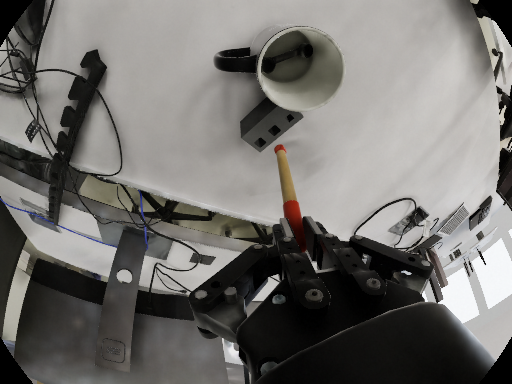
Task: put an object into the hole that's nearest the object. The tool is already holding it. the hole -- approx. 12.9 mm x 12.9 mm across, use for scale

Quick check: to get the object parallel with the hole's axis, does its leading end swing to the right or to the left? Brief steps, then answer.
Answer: Leading end at (279, 147)
50 mm back along its center line: (285, 176)
If it were straight, that would be at (288, 175)
The difference has a component of 2.7 px to the left
At about 0.96 px/mm, that's 2.7 / 0.96 = 2.8 mm
Its back end leans asin(2.8 / 50) = 3° that way, so its leading end points to the right
Final answer: left
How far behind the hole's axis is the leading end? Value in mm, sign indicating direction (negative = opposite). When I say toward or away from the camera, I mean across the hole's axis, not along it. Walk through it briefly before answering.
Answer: Leading end at (279, 147), hole at (274, 130)
Gap along the axis ≈ 27.8 mm
Pushed straight in, it lands at (276, 135)
Its miss has a component of 4.9 px away from the viewer
Scale that way ≈ 0.64 px/mm
Offset = 4.9 / 0.64 = 7.7 mm
Final answer: 7.7
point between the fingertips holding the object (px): (294, 228)
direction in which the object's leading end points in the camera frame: [-0.04, -0.76, 0.64]
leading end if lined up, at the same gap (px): (278, 142)
